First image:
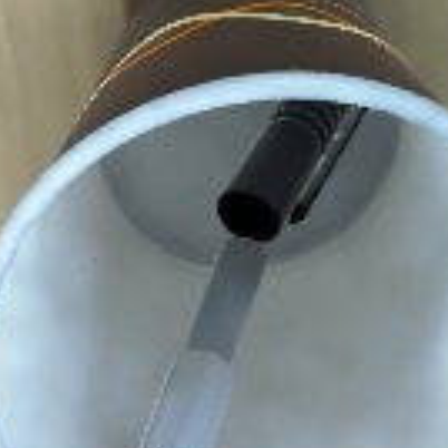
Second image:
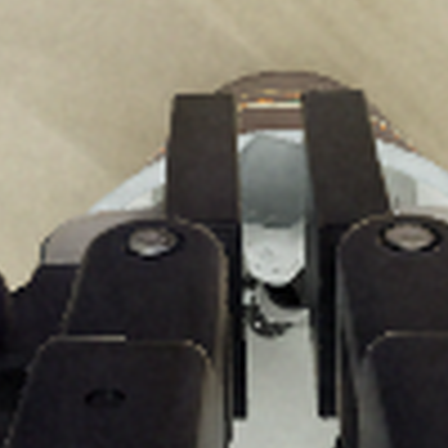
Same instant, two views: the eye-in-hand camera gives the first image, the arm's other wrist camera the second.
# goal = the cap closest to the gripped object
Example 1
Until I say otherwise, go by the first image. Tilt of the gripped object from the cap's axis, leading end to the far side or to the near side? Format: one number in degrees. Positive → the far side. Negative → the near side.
4

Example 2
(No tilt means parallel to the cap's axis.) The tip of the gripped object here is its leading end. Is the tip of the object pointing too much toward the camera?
No

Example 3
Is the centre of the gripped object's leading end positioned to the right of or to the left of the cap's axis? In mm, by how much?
2.8 mm right

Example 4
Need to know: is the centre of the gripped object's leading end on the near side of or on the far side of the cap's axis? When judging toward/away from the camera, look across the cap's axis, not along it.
far side

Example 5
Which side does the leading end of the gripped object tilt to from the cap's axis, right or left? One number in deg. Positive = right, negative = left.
-8

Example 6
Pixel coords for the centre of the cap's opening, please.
[248, 217]

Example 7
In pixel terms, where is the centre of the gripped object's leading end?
[243, 256]

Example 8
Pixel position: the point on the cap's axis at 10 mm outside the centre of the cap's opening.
[224, 257]

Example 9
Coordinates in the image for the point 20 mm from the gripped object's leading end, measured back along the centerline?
[212, 340]

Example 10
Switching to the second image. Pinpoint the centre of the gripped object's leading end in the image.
[276, 261]

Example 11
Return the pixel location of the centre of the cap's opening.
[294, 279]

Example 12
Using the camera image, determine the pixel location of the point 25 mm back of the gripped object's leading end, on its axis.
[276, 250]

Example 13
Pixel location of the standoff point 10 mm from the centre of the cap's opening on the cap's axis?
[300, 270]

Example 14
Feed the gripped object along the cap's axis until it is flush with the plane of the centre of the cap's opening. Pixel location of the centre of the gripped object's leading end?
[274, 265]

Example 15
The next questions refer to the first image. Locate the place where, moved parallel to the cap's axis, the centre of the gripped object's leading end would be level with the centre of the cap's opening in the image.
[254, 238]
